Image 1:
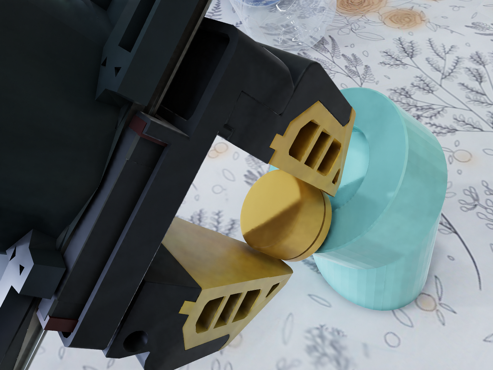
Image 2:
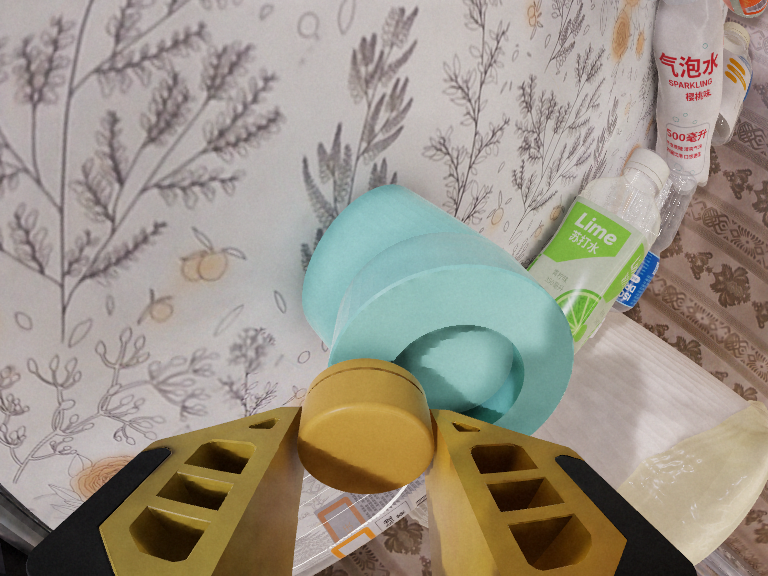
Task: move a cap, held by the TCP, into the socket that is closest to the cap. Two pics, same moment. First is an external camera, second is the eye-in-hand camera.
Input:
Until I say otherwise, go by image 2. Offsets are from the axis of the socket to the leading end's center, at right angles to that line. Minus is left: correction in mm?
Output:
22.7 mm
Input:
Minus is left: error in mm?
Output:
-22.7 mm
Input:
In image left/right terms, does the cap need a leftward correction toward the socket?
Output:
No
